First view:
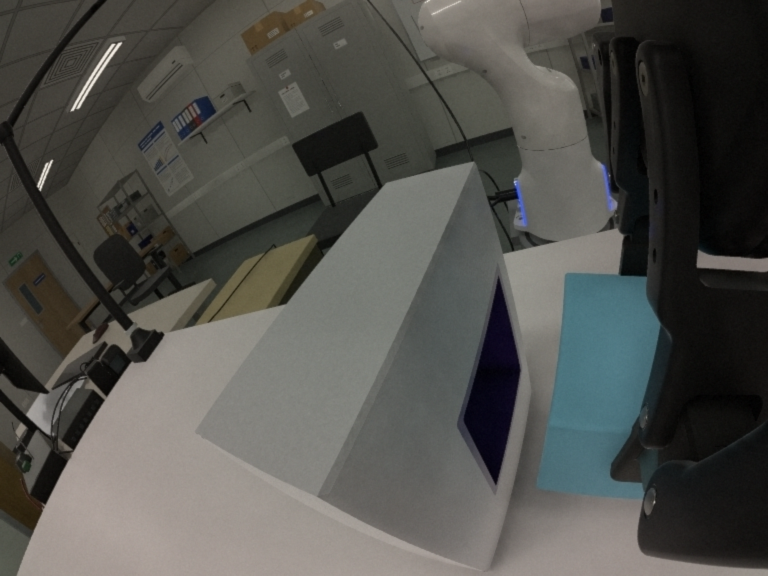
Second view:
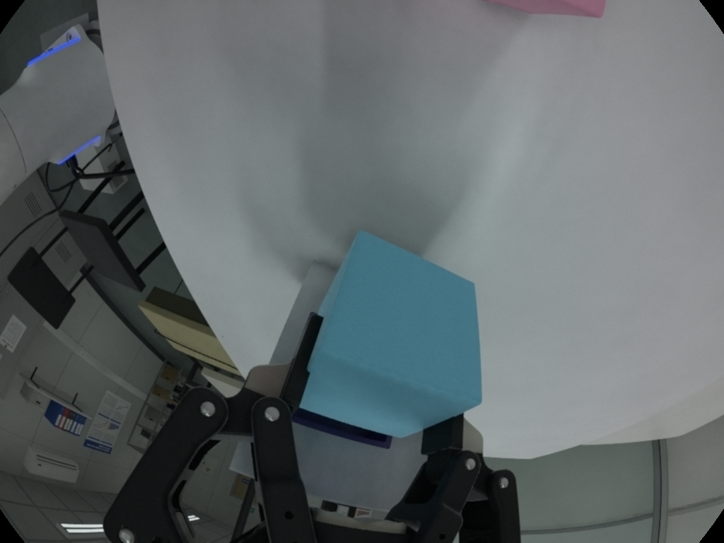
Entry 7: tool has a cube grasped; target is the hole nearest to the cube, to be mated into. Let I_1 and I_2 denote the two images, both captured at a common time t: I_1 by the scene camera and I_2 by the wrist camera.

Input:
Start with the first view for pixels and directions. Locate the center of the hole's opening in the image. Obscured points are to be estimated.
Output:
(501, 387)

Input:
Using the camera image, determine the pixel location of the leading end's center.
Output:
(555, 388)

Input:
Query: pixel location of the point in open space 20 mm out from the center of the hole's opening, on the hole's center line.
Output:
(552, 388)

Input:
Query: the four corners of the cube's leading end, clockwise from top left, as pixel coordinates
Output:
(564, 270), (558, 369), (547, 424), (534, 488)

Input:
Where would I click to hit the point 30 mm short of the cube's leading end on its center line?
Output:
(632, 394)

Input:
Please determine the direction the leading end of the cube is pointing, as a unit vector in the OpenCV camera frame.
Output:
[-0.85, -0.04, 0.52]

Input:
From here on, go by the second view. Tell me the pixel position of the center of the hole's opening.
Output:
(347, 379)

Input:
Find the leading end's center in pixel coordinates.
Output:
(358, 369)

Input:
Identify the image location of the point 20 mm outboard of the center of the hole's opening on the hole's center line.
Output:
(357, 369)

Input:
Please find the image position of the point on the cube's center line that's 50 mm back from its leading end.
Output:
(405, 322)

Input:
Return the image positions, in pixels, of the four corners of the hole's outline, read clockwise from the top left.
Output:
(314, 317), (403, 349), (385, 442), (280, 411)

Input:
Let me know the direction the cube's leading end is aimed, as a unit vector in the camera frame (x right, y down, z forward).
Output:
[-0.37, 0.62, 0.69]

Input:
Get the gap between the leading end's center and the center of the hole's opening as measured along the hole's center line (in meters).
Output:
0.021 m

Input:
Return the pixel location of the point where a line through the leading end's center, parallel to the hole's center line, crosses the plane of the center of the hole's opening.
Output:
(348, 380)

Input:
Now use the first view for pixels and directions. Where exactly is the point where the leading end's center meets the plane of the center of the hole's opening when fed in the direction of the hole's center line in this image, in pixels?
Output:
(500, 387)

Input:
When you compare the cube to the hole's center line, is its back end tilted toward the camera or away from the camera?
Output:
Away

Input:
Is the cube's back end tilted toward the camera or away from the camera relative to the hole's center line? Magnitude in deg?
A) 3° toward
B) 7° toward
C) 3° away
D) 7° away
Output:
C

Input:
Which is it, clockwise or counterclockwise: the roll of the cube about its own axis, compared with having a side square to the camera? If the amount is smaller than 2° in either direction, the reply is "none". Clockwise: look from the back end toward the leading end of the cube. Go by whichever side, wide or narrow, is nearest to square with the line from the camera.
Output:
Clockwise

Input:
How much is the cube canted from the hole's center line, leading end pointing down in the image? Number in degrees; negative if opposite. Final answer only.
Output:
-6

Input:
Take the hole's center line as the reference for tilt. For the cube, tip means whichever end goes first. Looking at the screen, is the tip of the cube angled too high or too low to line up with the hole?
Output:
Too high
